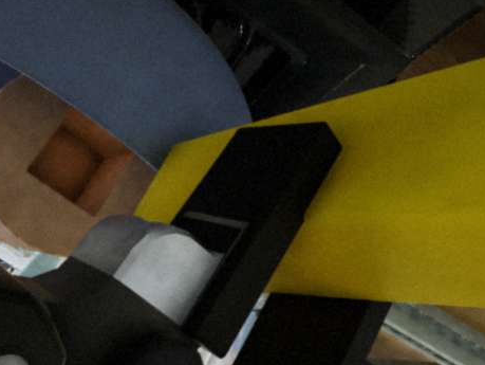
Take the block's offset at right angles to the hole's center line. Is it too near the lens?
No
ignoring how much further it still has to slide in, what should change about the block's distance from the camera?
make it closer
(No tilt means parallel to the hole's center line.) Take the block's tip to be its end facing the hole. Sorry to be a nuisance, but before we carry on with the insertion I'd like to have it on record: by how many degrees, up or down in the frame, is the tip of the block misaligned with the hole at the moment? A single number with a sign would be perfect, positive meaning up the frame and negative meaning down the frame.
-3.6°
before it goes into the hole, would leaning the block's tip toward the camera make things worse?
yes
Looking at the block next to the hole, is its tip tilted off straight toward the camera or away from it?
Its tip is tilted off toward the camera.
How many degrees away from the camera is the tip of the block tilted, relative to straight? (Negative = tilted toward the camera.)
-6.1°
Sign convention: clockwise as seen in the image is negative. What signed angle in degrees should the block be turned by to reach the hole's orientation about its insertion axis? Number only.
3.1
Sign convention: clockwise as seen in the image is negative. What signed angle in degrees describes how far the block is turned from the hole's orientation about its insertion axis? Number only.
-3.1
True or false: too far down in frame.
True
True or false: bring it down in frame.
False
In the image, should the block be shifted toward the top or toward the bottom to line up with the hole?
Toward the top
